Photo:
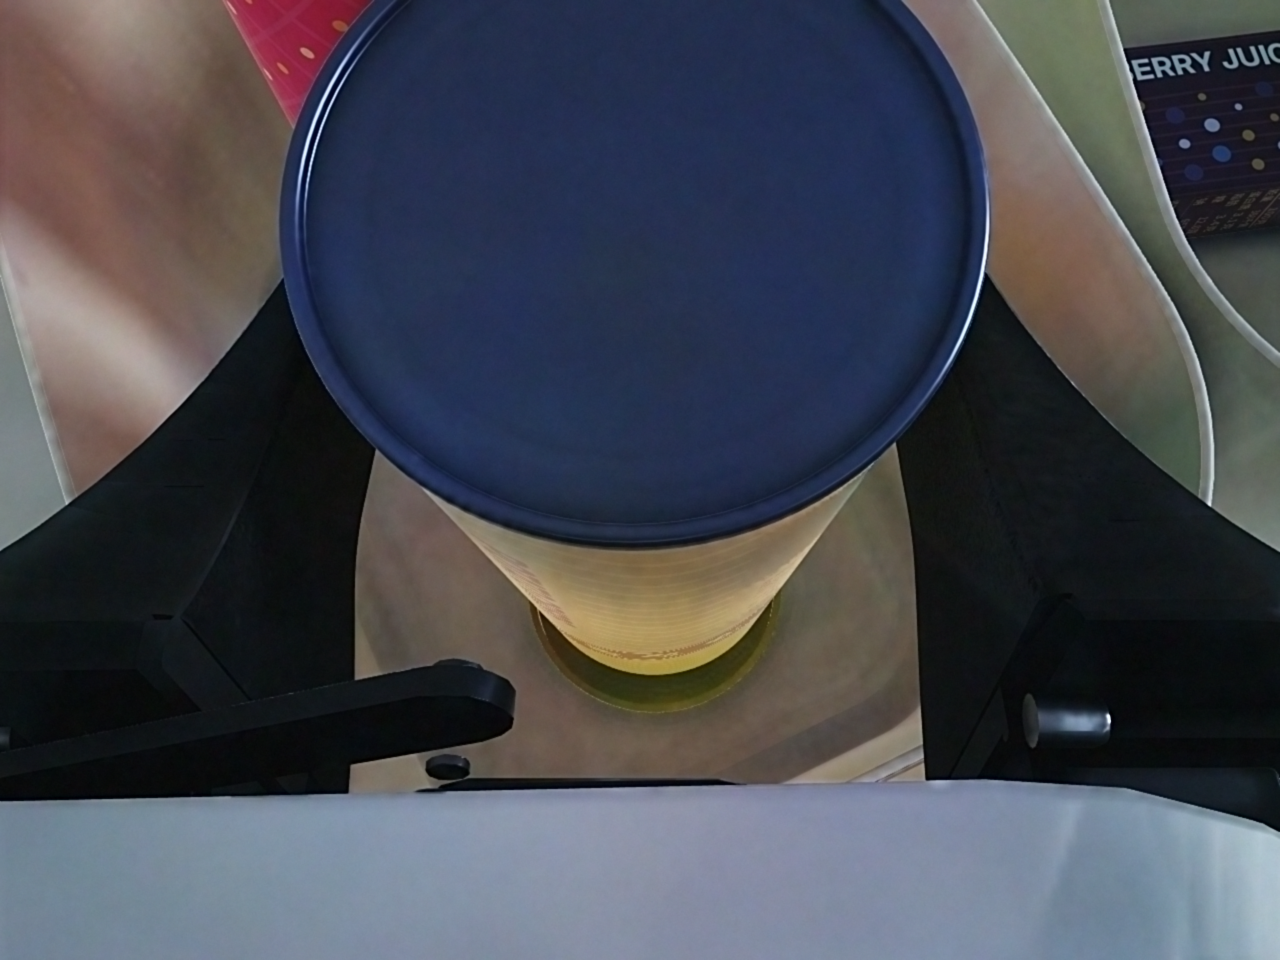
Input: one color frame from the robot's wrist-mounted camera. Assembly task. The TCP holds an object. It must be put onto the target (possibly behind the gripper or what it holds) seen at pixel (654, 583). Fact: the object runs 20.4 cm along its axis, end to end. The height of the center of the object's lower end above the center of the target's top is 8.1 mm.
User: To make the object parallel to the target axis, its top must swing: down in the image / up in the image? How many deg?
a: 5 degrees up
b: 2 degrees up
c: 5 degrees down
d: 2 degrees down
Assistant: a

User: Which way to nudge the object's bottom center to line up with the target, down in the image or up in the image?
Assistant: Down

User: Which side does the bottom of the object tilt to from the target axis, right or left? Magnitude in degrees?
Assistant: Left, 1 degree

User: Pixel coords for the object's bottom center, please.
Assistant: [653, 551]

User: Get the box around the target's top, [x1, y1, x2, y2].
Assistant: [529, 464, 781, 711]

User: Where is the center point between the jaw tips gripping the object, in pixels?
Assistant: [630, 260]

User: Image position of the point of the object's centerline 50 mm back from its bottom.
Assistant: [651, 516]

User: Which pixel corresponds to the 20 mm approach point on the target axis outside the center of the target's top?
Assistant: [651, 565]

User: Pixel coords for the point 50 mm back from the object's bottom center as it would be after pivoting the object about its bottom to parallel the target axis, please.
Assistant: [646, 496]

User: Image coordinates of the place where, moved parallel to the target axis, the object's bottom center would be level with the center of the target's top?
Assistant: [654, 559]

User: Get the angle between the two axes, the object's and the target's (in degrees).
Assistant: 6 degrees
